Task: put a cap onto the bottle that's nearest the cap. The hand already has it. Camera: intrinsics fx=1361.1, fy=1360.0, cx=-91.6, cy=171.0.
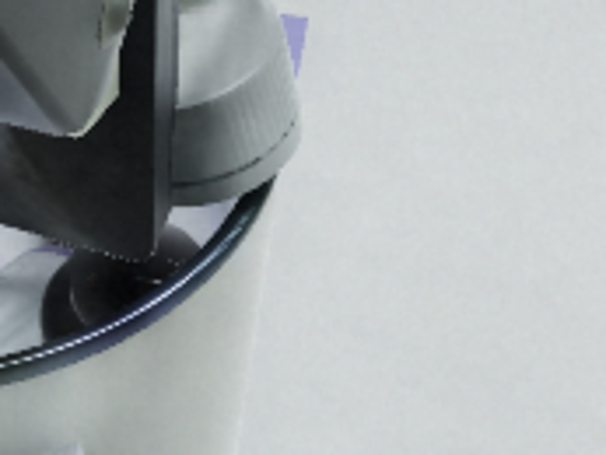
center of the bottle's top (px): (137, 266)
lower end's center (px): (199, 136)
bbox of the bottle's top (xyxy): [69, 215, 207, 322]
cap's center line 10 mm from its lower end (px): (180, 65)
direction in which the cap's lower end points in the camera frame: [0.33, 0.70, 0.63]
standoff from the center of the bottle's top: 22.3 mm
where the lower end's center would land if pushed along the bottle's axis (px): (188, 266)
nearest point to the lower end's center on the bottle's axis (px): (143, 136)

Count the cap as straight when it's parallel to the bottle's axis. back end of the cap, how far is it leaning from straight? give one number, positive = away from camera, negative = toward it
+3°

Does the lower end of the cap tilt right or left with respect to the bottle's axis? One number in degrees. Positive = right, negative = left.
+15

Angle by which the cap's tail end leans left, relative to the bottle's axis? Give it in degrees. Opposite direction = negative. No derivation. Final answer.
+15
